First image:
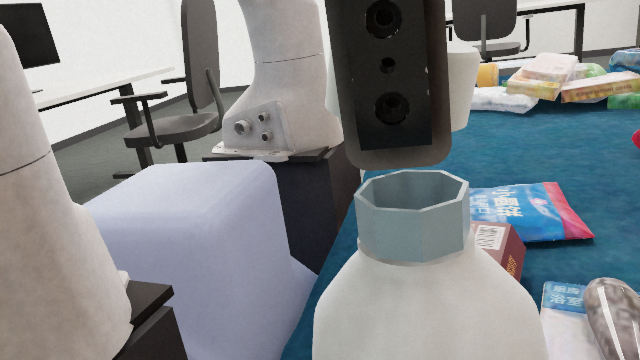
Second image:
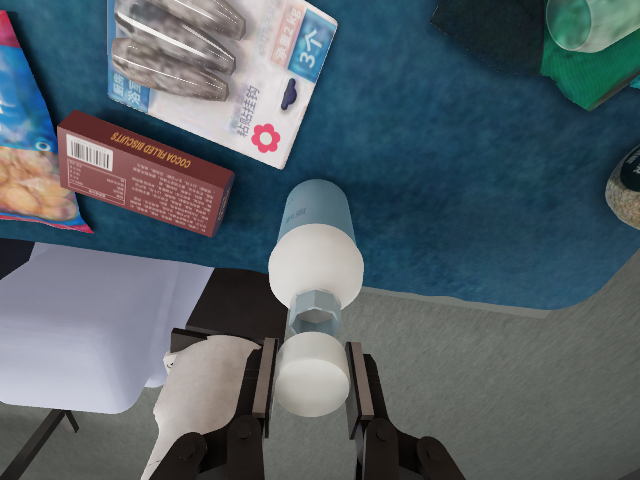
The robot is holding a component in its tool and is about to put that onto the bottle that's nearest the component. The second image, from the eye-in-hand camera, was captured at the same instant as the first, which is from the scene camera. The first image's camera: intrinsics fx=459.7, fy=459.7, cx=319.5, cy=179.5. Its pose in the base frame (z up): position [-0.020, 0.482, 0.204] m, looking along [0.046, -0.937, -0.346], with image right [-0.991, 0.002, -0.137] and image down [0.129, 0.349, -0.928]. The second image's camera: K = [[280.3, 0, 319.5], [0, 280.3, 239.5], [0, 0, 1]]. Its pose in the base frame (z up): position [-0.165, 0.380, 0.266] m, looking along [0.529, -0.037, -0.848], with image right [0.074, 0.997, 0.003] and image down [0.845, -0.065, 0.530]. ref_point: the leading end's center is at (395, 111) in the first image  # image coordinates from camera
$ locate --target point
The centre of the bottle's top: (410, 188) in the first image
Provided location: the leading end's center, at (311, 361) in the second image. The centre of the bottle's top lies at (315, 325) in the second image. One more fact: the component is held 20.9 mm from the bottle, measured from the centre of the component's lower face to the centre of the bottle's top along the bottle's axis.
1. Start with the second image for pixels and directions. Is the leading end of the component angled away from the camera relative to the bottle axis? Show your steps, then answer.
If it were straight, the component would be seen about 55° from end-on
It's seen about 42° from end-on
Its back end leans 55 - 42 = 13° towards the camera, so its leading end points away from the camera
Answer: yes

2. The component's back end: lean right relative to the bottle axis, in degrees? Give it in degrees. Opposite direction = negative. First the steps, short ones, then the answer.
Leading end at (311, 361)
10 mm back along its center line: (311, 376)
If it were straight, that would be at (311, 379)
The difference has a component of 0.6 px right
At about 2.07 px/mm, that's 0.6 / 2.07 = 0.3 mm
Its back end leans asin(0.3 / 10) = 2° that way, so its leading end points left
Answer: 2

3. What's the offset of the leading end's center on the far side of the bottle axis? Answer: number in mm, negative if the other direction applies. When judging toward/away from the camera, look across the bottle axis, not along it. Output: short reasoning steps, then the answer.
The second image: leading end at (311, 361), bottle at (315, 325)
The first image: leading end at (395, 111), bottle at (410, 188)
Let g be the gap along the axis, d the offset away from the second image's camera, and s the offset to the right in the second image
s ≈ -1.7 mm
In the second image it looks 17.4 mm out along the axis: 0.76 g + 0.66 d = 17.4
In the first image it looks -2.5 mm across the axis (right is positive): -1.0 d + 0.06 s = -2.5
Solving: g = 20.8 mm, d = 2.4 mm
Answer: 2.4
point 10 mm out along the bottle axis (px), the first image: (408, 153)
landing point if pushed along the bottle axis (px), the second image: (312, 328)
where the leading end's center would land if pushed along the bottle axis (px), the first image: (401, 186)
